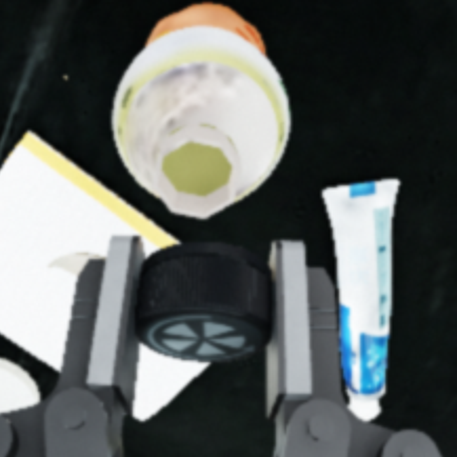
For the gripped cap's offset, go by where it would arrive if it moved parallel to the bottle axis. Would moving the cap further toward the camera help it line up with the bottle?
Yes
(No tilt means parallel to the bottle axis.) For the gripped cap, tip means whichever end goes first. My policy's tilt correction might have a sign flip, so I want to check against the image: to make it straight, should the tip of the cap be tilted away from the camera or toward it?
The tip should be tilted away from the camera.
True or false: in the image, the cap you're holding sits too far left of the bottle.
False
